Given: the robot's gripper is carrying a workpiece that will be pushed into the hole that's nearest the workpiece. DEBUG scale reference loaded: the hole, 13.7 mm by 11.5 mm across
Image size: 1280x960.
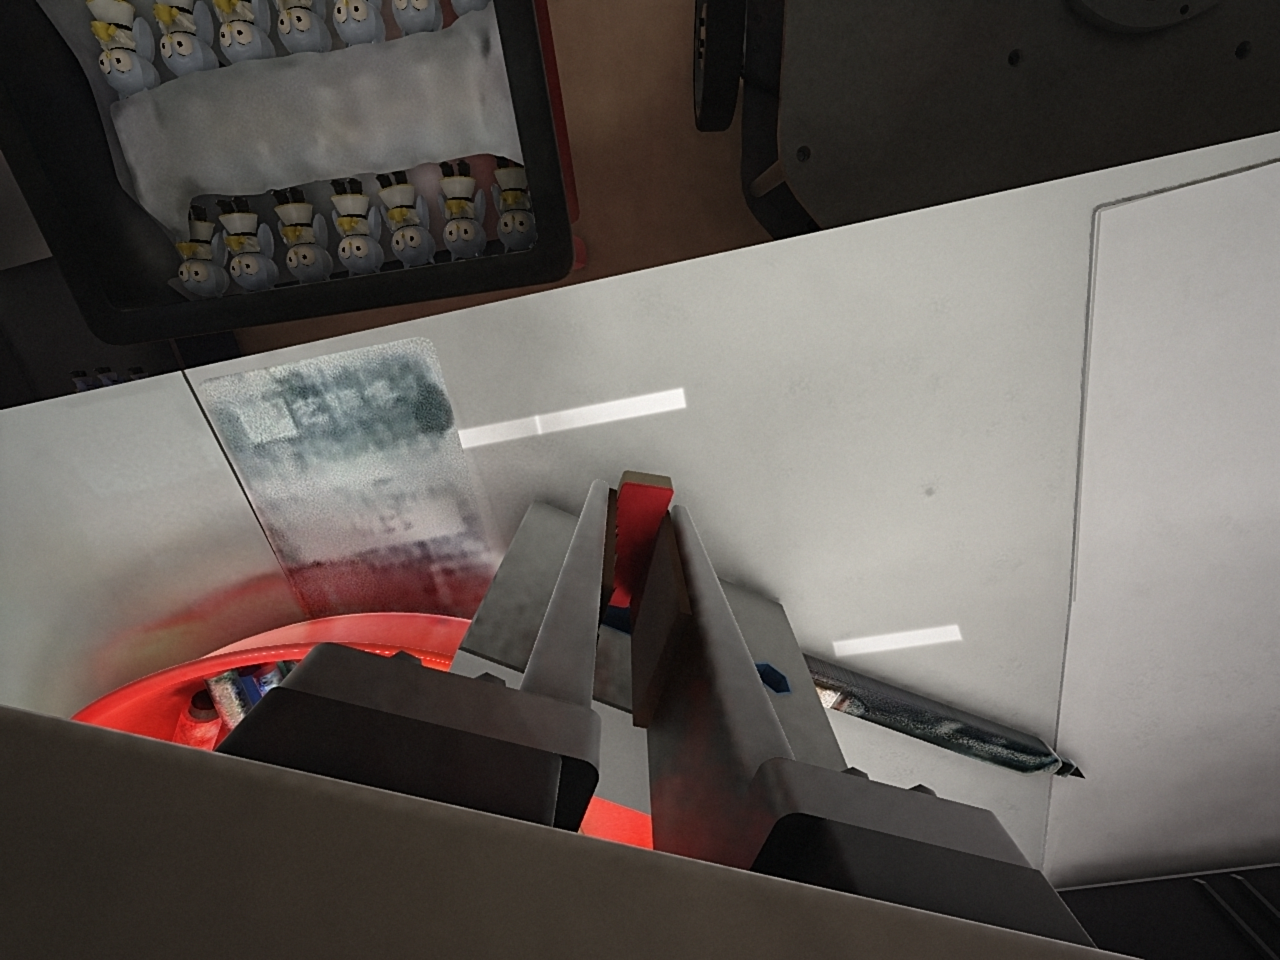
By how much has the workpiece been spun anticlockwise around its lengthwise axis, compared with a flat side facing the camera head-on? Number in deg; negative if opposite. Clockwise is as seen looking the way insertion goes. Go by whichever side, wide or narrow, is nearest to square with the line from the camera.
+8
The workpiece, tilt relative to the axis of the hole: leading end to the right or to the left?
right
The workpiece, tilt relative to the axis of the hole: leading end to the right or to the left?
right
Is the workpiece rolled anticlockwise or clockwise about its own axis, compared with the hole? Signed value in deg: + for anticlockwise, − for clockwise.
+1
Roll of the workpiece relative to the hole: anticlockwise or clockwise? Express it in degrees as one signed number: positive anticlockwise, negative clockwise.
+1
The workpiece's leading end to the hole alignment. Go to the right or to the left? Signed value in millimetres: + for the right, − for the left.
+4.7
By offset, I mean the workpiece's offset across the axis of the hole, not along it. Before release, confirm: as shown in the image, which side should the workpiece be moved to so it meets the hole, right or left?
Right
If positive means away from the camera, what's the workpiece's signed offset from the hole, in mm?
-2.7 mm
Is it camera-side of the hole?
Yes.
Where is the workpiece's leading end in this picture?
(605, 595)
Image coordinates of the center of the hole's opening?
(615, 615)
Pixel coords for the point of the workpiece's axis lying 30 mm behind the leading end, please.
(642, 491)
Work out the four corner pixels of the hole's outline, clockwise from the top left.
(594, 593), (639, 611), (638, 638), (589, 618)
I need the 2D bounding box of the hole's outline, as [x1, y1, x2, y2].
[589, 593, 639, 638]
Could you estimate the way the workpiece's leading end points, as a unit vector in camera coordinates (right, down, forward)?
[-0.31, 0.89, 0.32]
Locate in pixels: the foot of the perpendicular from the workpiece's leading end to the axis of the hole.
(624, 599)
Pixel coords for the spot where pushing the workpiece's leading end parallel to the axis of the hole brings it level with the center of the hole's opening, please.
(597, 611)
